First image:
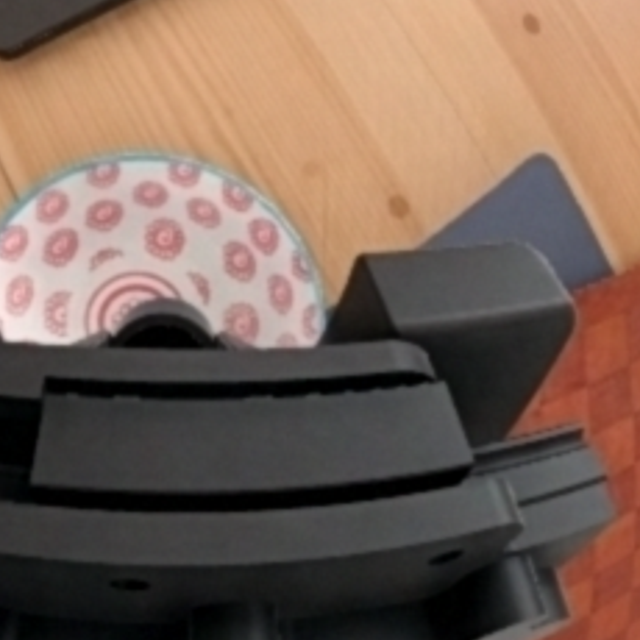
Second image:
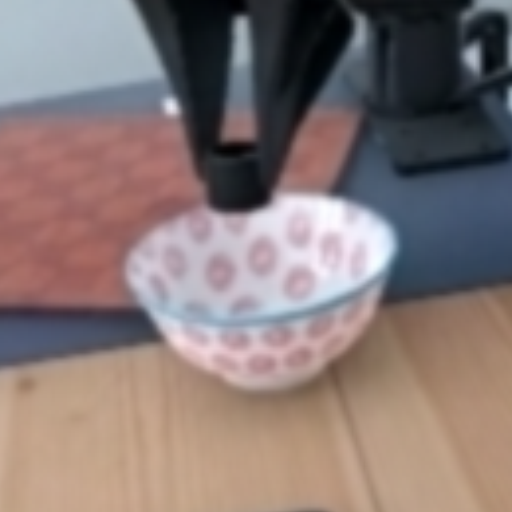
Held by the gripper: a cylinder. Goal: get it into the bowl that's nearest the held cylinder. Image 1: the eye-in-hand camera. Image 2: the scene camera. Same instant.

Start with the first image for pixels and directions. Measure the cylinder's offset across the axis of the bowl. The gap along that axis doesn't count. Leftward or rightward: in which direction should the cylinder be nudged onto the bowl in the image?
Leftward
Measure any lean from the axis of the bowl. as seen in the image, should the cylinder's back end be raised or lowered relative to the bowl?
it should be raised.
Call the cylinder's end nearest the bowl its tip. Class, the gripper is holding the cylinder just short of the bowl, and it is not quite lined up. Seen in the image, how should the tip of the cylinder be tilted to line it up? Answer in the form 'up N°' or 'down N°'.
down 6.8°
